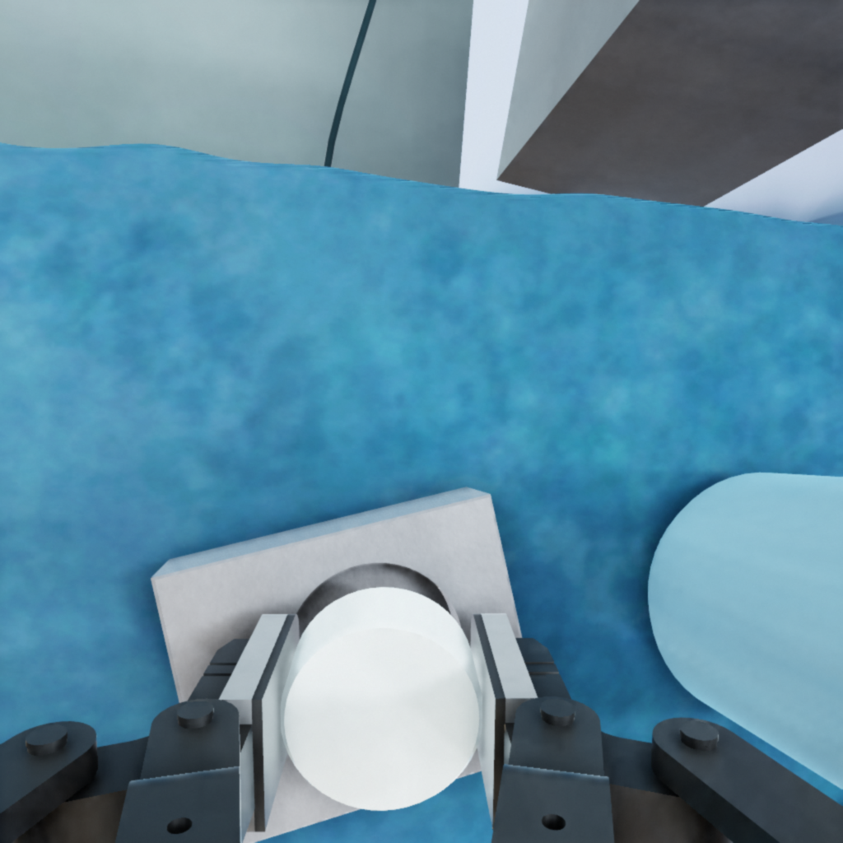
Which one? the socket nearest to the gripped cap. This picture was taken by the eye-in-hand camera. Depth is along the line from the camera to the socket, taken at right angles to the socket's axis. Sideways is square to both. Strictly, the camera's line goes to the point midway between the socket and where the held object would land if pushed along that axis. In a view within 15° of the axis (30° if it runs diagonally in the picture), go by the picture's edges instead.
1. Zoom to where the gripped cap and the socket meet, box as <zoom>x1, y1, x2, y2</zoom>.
<zoom>200, 440, 540, 780</zoom>
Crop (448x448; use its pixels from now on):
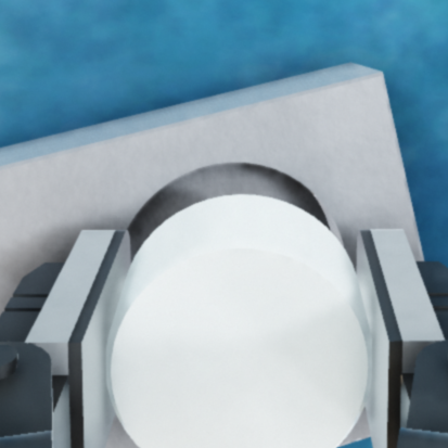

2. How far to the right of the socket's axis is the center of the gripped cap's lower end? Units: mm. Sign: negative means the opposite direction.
0

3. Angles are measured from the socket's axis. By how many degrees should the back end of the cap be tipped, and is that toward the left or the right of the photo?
10°, toward the right.

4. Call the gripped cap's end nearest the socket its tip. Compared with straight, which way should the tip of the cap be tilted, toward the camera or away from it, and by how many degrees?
Away from the camera, 6°

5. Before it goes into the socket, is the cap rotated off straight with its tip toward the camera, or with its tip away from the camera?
It's rotated with its tip toward the camera.

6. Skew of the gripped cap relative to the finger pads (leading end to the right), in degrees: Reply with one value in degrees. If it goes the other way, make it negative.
-1

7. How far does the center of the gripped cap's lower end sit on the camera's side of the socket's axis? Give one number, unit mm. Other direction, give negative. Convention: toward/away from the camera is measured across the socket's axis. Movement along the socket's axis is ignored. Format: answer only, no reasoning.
0
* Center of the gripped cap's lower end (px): x=241, y=309
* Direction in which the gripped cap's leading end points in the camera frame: [-0.04, -0.13, 0.99]
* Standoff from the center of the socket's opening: 13 mm
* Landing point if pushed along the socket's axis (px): x=232, y=284
